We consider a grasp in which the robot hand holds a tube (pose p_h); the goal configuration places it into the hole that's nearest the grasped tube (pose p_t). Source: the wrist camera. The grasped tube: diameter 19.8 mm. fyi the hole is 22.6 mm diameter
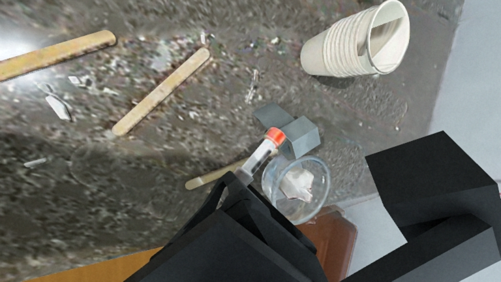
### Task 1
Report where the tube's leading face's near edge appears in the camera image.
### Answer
[282, 130]
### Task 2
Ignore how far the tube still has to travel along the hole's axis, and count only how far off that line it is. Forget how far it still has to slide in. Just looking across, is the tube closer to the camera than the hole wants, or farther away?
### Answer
closer
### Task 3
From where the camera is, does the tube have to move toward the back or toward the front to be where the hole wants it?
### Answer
back
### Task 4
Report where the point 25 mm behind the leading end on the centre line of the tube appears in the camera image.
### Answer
[263, 152]
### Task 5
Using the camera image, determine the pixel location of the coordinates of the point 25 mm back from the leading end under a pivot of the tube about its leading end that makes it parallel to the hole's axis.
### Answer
[258, 145]
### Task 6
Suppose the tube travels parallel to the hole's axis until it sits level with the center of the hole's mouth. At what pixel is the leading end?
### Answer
[282, 131]
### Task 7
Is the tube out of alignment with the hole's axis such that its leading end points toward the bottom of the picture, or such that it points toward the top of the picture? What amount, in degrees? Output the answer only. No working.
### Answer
18.5 degrees up
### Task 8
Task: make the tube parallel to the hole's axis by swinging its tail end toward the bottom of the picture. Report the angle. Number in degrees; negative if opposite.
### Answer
-18.5
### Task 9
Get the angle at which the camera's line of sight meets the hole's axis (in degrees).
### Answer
65.8
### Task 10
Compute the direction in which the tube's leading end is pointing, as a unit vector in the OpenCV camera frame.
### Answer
[0.64, -0.73, 0.23]
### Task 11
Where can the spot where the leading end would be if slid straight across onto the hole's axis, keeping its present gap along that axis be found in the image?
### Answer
[280, 147]
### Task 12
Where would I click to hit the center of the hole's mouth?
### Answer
[283, 145]
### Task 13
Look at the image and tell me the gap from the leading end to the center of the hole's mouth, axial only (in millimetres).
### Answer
4
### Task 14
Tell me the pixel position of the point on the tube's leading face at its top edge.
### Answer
[271, 126]
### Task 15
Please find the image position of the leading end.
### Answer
[278, 133]
